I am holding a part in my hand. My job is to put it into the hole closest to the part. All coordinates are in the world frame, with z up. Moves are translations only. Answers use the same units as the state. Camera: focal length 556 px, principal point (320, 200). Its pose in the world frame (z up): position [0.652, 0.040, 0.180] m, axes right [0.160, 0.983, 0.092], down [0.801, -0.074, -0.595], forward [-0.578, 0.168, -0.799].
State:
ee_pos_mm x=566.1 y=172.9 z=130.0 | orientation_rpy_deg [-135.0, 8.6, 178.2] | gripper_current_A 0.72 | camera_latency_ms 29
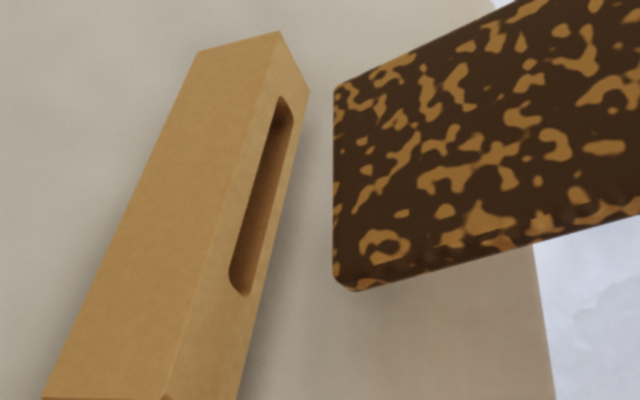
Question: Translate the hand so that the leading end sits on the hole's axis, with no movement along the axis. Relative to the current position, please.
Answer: x=-1.6 y=0.6 z=-0.2
